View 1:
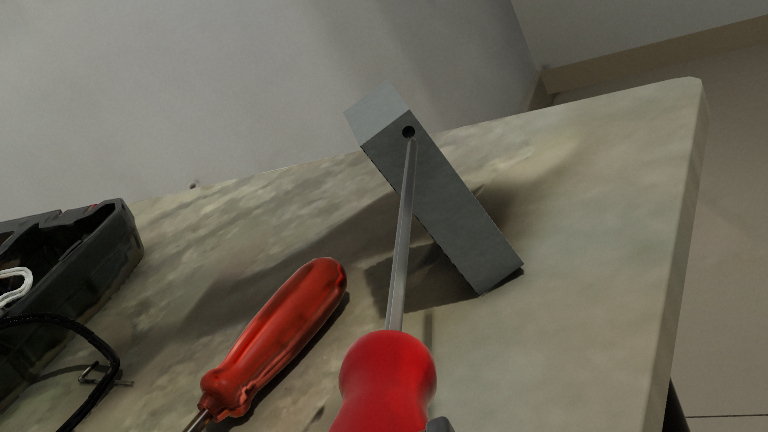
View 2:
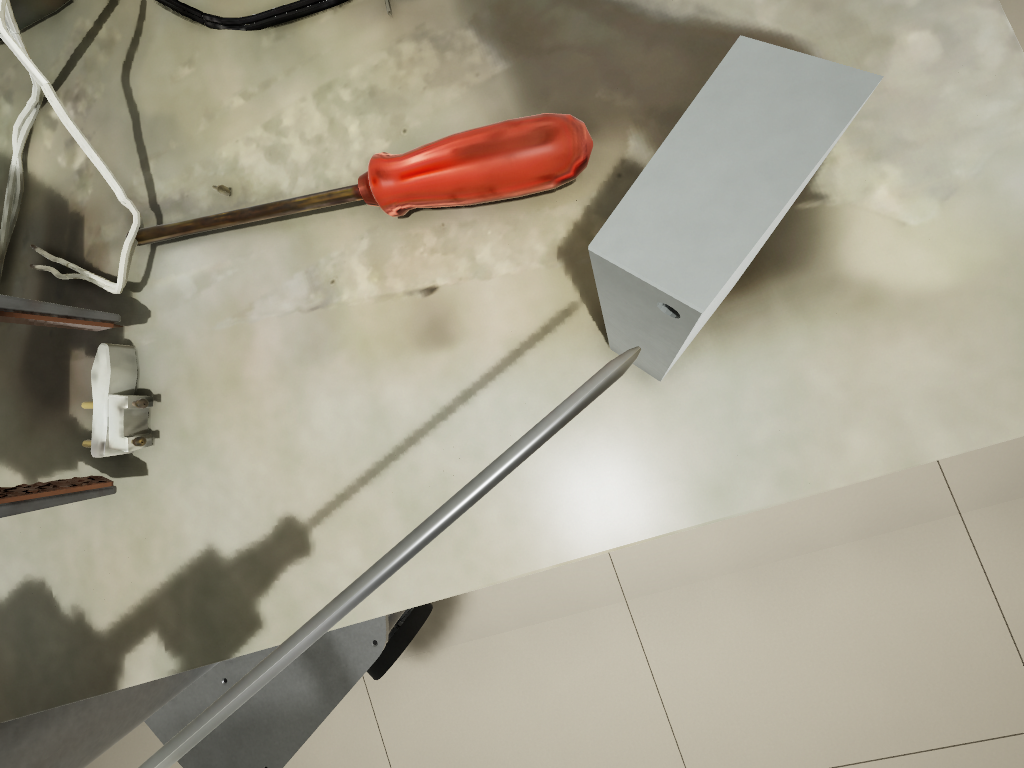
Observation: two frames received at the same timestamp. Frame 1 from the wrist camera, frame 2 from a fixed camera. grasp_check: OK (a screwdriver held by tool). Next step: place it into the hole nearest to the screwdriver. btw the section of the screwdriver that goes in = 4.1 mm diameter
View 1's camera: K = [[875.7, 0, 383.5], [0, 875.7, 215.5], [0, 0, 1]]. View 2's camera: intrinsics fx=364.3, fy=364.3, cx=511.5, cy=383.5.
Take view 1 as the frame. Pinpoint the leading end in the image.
(413, 139)
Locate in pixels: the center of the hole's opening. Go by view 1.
(408, 132)
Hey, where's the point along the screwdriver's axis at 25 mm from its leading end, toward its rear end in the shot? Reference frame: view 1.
(411, 159)
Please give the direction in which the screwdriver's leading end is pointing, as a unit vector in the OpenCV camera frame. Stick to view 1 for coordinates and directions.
[0.06, -0.38, 0.92]
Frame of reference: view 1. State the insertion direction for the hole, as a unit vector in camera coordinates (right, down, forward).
[-0.18, -0.39, 0.90]
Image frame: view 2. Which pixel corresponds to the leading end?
(639, 348)
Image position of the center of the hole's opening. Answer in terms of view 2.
(668, 310)
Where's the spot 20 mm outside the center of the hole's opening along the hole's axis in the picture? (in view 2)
(608, 390)
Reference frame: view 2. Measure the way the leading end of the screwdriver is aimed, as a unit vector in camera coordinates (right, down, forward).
[0.76, -0.65, 0.01]
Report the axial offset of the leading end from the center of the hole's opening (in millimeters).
9.4
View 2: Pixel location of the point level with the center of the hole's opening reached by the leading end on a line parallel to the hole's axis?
(668, 310)
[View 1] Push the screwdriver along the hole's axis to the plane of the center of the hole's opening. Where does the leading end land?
(408, 132)
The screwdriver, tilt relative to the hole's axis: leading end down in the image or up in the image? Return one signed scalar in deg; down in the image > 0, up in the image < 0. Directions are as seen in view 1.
1
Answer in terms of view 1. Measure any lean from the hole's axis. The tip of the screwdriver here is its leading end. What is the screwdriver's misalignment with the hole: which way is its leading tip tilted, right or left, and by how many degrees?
Right, 14 degrees
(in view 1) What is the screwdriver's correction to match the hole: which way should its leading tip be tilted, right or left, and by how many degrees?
Left, 14 degrees
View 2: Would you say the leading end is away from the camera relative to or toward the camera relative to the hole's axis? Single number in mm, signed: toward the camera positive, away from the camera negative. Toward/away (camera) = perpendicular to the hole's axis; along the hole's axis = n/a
0.0
